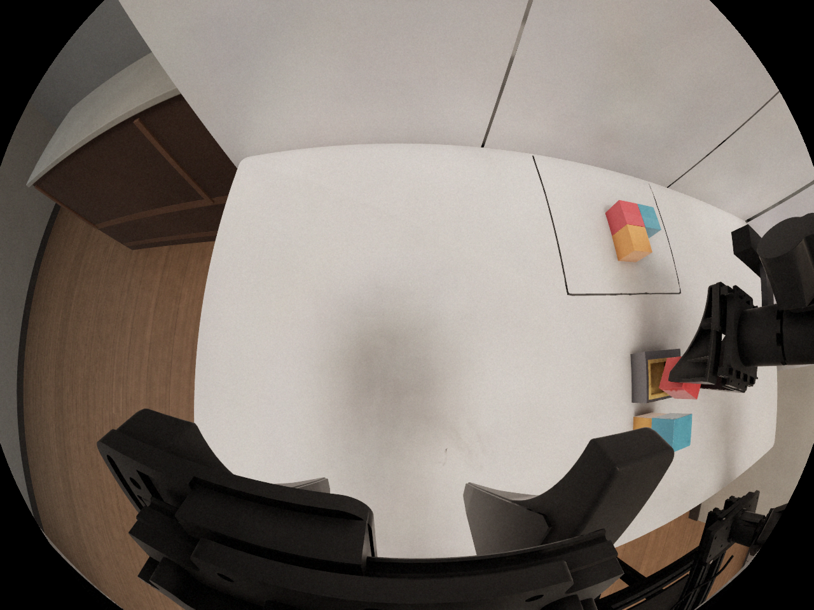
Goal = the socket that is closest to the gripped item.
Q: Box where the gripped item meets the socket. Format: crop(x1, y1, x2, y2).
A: crop(610, 320, 710, 420)
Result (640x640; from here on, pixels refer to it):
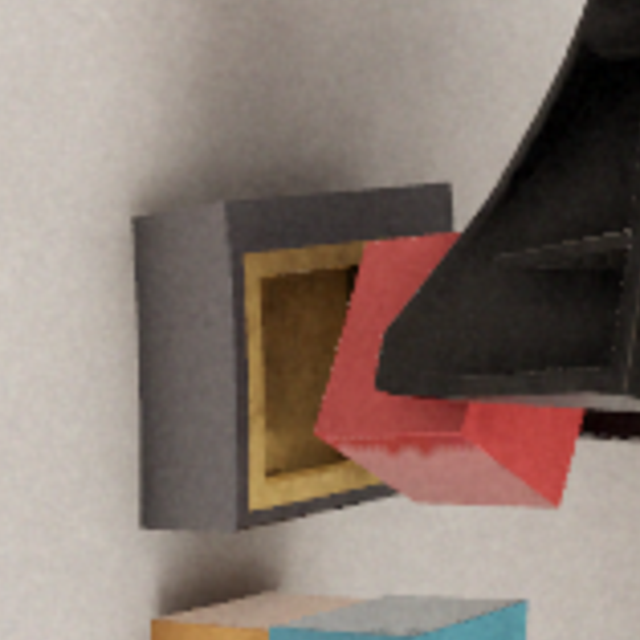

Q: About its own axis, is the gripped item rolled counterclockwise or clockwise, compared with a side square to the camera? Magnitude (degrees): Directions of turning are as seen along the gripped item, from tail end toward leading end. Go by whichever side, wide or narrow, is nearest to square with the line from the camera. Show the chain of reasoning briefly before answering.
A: Across its leading end, its midline runs from (365, 469) to (417, 281)
Square to the camera, that would run from (387, 475) to (396, 273)
So it's rolled about 22° clockwise
Final answer: Clockwise, 22°

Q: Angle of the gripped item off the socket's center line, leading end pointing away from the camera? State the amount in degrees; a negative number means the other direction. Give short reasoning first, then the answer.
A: If it were straight, the gripped item would be seen about 51° from end-on
It's seen about 51° from end-on
Its tail end leans 51 - 51 = 0°
Final answer: 0

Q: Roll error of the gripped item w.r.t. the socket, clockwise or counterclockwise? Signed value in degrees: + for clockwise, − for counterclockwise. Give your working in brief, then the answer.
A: Across its leading end, its midline runs from (365, 469) to (417, 281)
Matched to the socket, that would run from (391, 475) to (391, 273)
So it's rolled about 27° clockwise
Final answer: 27

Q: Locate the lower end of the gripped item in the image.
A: (392, 374)

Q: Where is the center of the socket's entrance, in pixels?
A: (325, 370)

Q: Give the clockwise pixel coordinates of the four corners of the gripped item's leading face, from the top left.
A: (365, 241), (465, 319), (415, 503), (312, 433)

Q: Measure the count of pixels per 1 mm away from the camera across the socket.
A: 2.9

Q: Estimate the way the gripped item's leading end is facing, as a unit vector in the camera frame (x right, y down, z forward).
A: [0.00, 0.21, 0.98]

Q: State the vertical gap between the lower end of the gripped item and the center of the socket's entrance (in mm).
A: 20.0 mm

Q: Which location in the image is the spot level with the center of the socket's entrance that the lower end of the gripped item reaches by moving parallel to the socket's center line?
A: (325, 379)
